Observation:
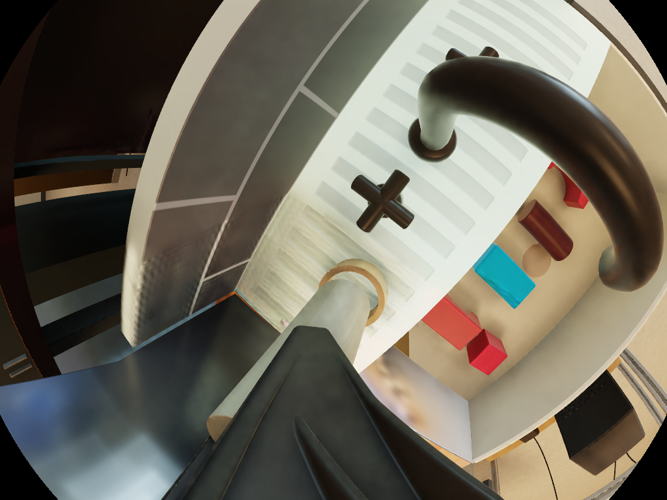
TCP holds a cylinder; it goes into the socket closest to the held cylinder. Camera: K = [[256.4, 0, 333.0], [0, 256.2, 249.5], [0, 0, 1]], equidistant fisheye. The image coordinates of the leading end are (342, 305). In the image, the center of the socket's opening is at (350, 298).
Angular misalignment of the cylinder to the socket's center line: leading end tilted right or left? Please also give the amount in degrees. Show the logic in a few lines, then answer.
Leading end at (342, 305)
20 mm back along its center line: (331, 324)
If it were straight, that would be at (328, 323)
The difference has a component of 2.9 px right
At about 2.15 px/mm, that's 2.9 / 2.15 = 1.3 mm
Its rear end leans asin(1.3 / 20) = 4° that way, so its leading end points left
=> Left, 4 deg
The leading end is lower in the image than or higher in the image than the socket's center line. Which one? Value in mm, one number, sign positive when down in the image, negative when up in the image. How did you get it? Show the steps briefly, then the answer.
Leading end at (342, 305), socket at (350, 298)
Gap along the axis ≈ 17.4 mm
Pushed straight in, it lands at (351, 292)
Its miss has a component of 6.0 px up in the image
Scale that way ≈ 1.58 px/mm
Offset = 6.0 / 1.58 = 3.8 mm
=> -3.8
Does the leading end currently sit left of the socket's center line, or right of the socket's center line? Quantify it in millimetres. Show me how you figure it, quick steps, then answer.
Leading end at (342, 305), socket at (350, 298)
Gap along the axis ≈ 17.4 mm
Pushed straight in, it lands at (351, 292)
Its miss has a component of 0.6 px right
Scale that way ≈ 1.69 px/mm
Offset = 0.6 / 1.69 = 0.4 mm
=> Right, 0.4 mm
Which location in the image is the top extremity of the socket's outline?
(350, 271)
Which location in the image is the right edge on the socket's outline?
(378, 302)
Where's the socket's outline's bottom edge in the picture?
(349, 323)
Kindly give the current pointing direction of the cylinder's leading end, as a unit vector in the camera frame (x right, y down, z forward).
[0.26, -0.24, 0.93]
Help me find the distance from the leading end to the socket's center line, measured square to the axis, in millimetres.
3.8 mm
